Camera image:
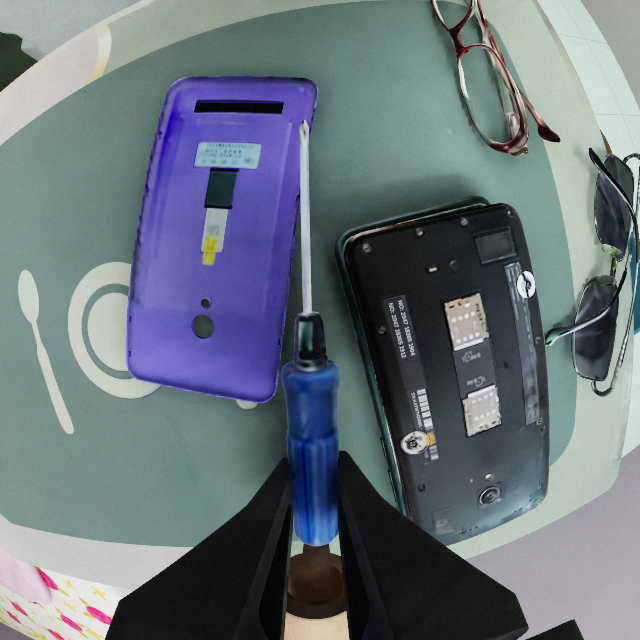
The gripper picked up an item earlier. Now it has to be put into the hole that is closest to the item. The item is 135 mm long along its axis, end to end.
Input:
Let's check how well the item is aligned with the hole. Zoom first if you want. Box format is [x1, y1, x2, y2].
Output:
[160, 370, 430, 640]
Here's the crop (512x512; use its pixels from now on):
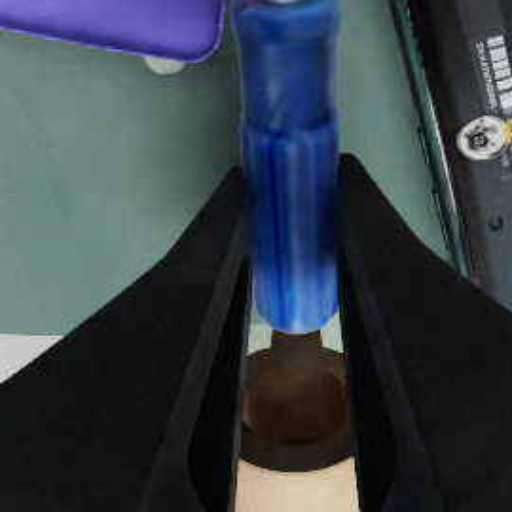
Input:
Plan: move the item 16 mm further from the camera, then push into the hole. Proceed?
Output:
Not yet. That move goes the wrong way. Swing the item's tail end 5 degrees further from the camera, pivoting on its leading end. Move the item 16 mm nearer to the camera. Then slide it straight in.
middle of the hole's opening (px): (295, 403)
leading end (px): (297, 311)
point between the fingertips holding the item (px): (293, 185)
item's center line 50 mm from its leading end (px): (288, 104)
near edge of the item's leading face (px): (298, 338)
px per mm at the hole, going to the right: 5.3
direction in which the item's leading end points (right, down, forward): [0.02, 0.97, 0.23]
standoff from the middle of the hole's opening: 11 mm
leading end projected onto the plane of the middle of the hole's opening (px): (298, 347)
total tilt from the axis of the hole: 5 degrees
